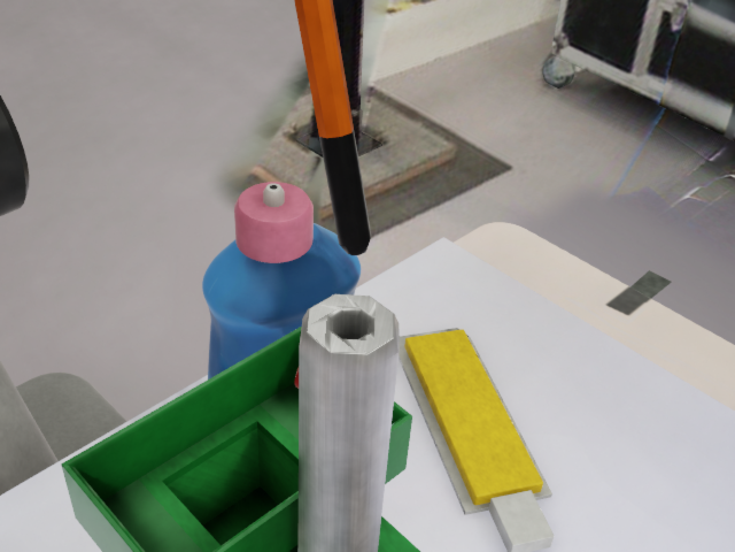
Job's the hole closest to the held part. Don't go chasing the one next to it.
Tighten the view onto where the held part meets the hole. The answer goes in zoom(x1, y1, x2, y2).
zoom(260, 150, 500, 390)
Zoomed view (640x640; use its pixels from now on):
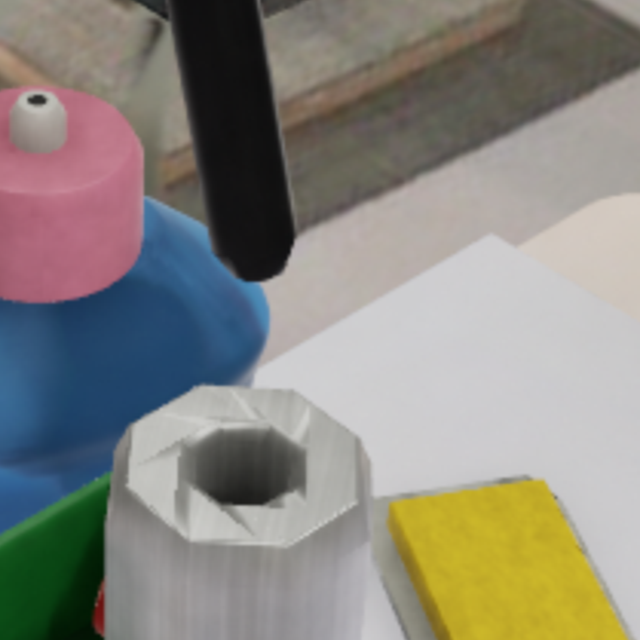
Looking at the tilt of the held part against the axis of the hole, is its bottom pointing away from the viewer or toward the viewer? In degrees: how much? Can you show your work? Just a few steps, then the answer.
If it were straight, the held part would be seen about 52° from end-on
It's seen about 67° from end-on
Its tail end leans 67 - 52 = 15° away from the viewer, so its bottom points toward the viewer
Answer: Toward, 15 degrees
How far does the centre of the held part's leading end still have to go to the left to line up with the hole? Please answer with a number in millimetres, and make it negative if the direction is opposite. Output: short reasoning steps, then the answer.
Bottom at [260, 273], hole at [243, 461]
Gap along the axis ≈ 22.0 mm
Pushed straight in, it lands at [249, 466]
Its miss has a component of 6.6 px to the right
Scale that way ≈ 11.08 px/mm
Offset = 6.6 / 11.08 = 0.6 mm
Answer: 0.6
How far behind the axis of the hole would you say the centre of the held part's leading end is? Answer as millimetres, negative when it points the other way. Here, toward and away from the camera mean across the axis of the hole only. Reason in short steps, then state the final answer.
Bottom at [260, 273], hole at [243, 461]
Gap along the axis ≈ 22.0 mm
Pushed straight in, it lands at [249, 466]
Its miss has a component of 5.1 px toward the viewer
Scale that way ≈ 7.48 px/mm
Offset = 5.1 / 7.48 = 0.7 mm
Answer: -0.7
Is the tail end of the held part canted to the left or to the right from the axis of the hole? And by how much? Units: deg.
Left, 12 degrees
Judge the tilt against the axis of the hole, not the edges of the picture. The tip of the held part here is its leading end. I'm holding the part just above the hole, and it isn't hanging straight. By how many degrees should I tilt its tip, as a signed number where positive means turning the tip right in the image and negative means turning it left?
-12°
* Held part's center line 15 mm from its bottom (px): [231, 106]
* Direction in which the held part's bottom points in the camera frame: [0.15, 0.90, 0.41]
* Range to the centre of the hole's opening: 20.9 cm
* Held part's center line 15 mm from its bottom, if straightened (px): [269, 125]
